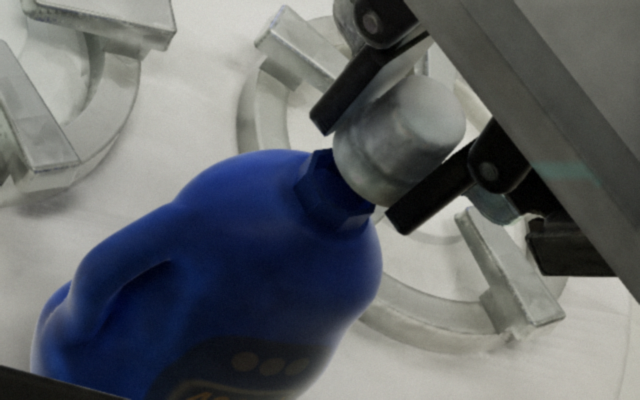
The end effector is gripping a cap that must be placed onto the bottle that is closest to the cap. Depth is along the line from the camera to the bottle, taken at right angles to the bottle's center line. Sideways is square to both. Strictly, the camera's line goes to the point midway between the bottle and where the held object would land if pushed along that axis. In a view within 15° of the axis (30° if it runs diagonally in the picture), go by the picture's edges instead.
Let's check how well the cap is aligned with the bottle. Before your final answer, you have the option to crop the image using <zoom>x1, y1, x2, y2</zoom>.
<zoom>240, 10, 470, 240</zoom>
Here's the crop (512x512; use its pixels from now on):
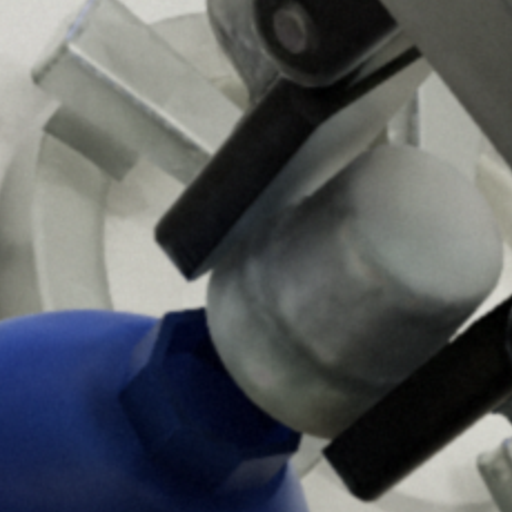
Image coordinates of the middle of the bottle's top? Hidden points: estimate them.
(232, 381)
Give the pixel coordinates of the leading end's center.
(306, 337)
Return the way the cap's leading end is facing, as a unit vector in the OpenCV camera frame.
[-0.47, 0.46, 0.75]
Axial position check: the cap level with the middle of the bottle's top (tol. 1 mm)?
No
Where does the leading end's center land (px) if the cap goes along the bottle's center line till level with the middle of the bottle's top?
(278, 367)
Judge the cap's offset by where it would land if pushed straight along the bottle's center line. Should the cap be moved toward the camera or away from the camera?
toward the camera
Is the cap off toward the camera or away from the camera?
away from the camera
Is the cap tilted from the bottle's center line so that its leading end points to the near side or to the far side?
Far side
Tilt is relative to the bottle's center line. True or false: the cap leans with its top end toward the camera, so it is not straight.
True
